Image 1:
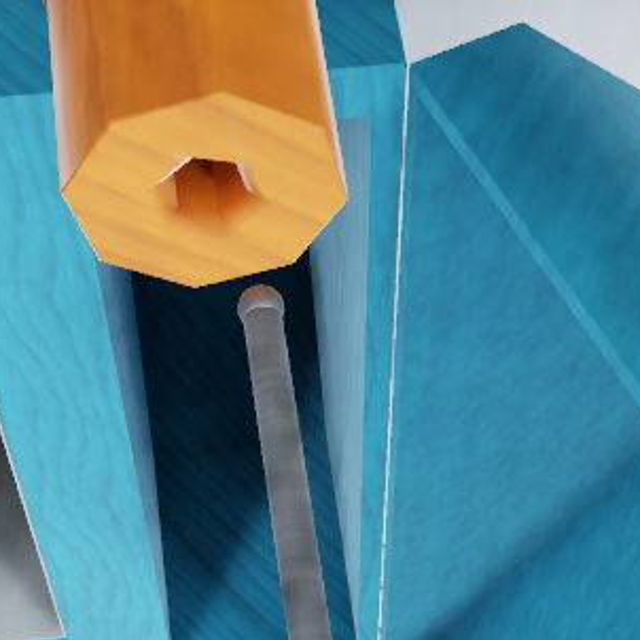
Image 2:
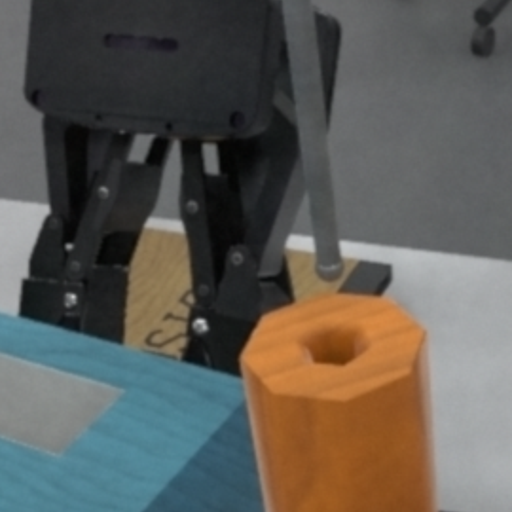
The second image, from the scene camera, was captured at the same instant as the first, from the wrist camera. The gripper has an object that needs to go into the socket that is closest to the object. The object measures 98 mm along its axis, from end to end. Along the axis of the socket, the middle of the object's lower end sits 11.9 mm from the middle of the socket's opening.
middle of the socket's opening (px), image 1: (207, 198)
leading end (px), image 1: (258, 289)
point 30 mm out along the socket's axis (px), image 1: (245, 509)
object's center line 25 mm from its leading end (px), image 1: (299, 568)
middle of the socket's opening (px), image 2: (333, 342)
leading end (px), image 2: (331, 279)
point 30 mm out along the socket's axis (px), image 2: (308, 125)
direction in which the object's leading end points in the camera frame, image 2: [0.12, 0.78, 0.62]
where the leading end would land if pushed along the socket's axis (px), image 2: (340, 360)
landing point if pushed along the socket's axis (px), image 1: (242, 173)

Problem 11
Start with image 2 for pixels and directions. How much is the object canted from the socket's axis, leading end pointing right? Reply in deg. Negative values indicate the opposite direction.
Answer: 0.6

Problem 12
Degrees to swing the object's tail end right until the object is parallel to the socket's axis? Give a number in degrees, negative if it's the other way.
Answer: 0.6

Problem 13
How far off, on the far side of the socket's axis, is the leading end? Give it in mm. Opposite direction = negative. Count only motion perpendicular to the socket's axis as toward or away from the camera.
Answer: -4.0

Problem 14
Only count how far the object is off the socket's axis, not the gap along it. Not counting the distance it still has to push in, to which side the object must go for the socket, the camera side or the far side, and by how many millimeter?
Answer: To the far side, 4.0 mm.

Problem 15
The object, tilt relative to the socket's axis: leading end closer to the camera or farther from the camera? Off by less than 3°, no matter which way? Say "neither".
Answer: neither
